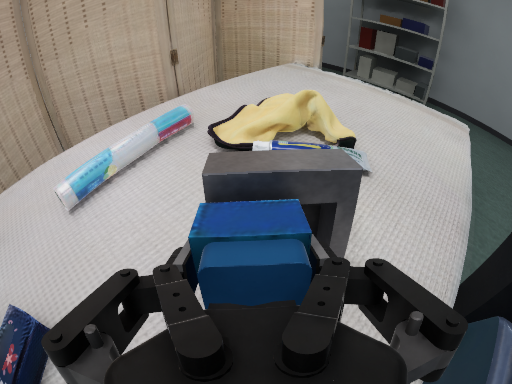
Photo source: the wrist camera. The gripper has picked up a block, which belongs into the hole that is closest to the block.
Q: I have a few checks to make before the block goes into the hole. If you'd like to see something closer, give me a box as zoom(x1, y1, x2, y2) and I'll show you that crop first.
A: zoom(90, 74, 400, 384)
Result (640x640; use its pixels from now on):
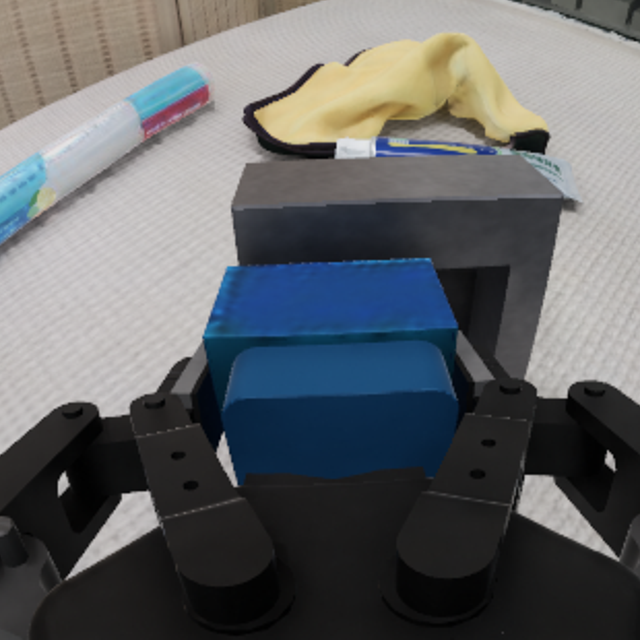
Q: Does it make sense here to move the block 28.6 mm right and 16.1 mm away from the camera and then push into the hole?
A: Not yet. Swing the block's back end 3° away from the camera, pivoting on its leading end. Then make that move, and push it straight in.
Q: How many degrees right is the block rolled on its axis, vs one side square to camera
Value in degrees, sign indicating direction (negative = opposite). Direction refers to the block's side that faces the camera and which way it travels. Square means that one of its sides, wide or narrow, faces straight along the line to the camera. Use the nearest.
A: -1
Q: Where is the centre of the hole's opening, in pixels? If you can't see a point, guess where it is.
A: [414, 346]
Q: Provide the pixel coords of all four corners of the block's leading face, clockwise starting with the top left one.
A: [226, 265], [430, 257], [419, 410], [251, 416]
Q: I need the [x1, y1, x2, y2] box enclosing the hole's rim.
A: [323, 264, 510, 413]
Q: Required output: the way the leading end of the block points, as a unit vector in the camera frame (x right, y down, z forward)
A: [-0.04, -0.42, 0.91]
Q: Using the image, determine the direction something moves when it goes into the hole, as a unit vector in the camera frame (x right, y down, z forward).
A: [-0.06, -0.47, 0.88]
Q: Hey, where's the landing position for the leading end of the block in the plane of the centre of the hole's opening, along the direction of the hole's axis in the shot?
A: [330, 326]
